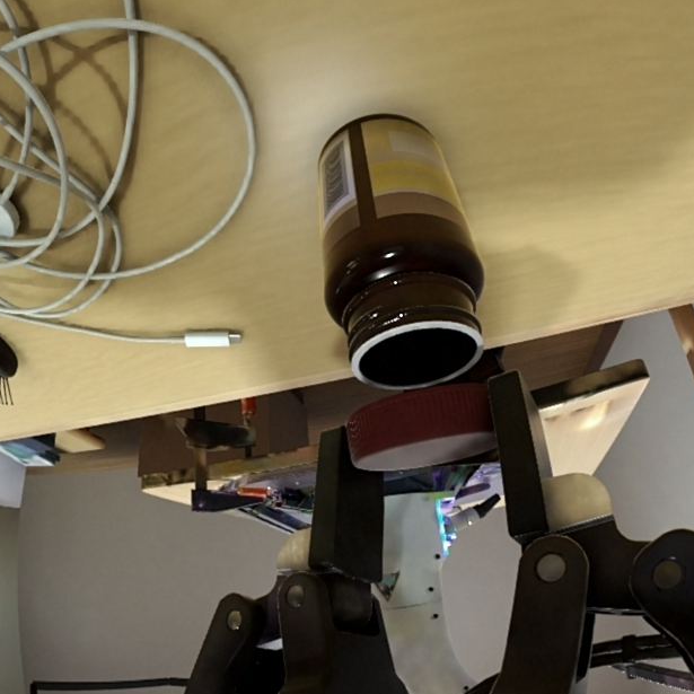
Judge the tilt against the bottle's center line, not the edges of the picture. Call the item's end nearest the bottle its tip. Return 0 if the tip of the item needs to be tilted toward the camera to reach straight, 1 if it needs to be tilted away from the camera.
1
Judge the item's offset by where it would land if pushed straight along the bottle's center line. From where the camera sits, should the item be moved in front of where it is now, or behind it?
in front
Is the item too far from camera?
Yes
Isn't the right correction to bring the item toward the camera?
Yes
